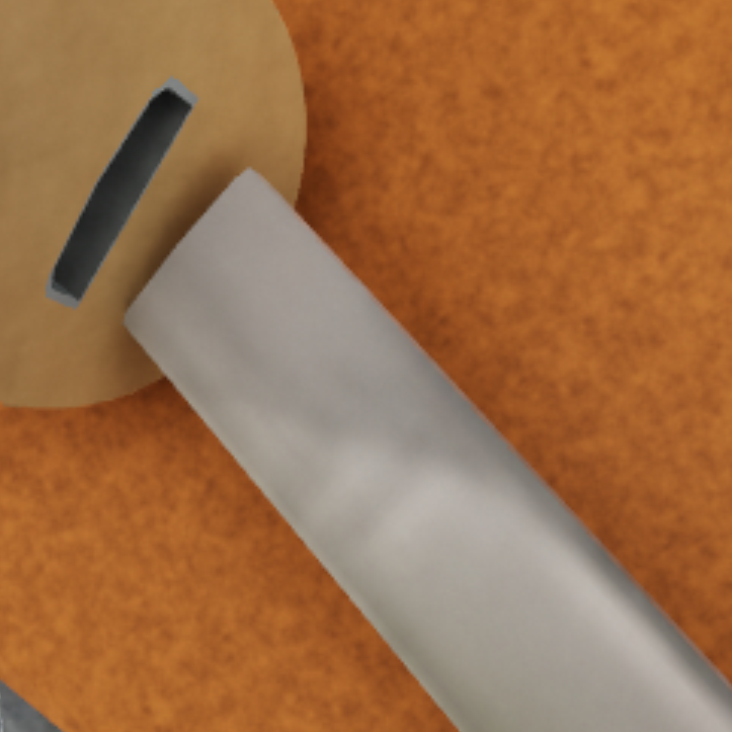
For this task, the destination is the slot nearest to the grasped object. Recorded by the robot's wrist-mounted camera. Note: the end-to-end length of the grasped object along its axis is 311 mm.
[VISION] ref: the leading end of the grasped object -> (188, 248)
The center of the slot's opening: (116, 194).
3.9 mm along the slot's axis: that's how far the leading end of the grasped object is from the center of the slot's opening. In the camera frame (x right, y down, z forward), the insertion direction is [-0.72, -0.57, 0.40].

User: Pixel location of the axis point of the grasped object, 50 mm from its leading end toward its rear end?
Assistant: (416, 515)

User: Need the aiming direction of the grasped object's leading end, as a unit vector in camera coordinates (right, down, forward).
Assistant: [-0.64, -0.74, 0.21]

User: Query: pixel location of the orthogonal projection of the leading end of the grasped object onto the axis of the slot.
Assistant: (134, 207)

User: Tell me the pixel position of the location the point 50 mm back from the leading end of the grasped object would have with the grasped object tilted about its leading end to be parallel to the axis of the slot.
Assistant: (449, 440)

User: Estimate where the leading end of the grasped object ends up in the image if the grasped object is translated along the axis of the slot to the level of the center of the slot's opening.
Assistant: (171, 236)

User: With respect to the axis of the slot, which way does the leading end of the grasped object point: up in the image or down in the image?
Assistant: Up

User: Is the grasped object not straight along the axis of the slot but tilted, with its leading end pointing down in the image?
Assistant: No

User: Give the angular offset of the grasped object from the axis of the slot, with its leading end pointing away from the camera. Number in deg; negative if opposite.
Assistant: -10

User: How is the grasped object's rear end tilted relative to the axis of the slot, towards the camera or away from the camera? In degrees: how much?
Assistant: Away, 10°

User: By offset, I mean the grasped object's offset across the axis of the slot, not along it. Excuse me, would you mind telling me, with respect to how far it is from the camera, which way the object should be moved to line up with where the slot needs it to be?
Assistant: Nearer the camera

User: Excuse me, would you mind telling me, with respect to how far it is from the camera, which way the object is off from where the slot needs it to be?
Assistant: Too far from the camera
